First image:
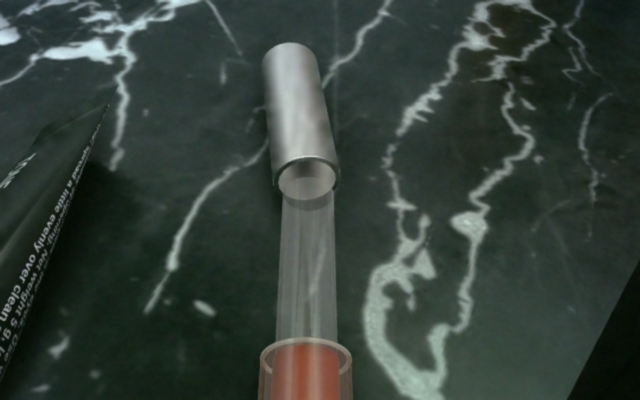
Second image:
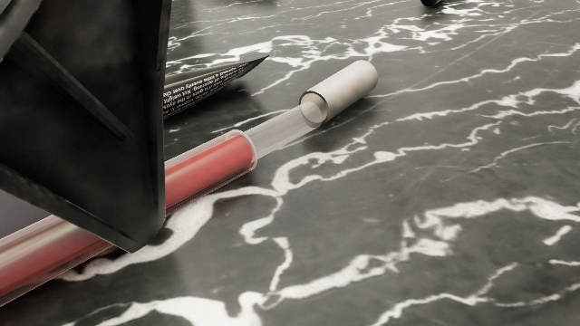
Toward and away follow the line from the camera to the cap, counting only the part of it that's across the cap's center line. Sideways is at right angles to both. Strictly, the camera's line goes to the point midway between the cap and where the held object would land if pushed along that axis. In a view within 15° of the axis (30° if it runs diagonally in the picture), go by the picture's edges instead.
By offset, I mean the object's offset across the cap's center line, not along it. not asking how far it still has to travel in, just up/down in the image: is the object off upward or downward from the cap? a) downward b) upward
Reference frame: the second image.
a
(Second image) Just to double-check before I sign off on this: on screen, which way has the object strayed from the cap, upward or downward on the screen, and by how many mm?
Downward, 1.7 mm
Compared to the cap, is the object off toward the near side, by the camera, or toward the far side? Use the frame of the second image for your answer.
Toward the far side, 1.2 mm.
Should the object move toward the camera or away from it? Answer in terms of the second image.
toward
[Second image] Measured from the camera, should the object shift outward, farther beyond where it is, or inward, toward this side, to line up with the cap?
Inward
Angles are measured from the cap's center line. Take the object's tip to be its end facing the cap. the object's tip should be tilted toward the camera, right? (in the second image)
no
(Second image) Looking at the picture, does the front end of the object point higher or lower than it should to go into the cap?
lower
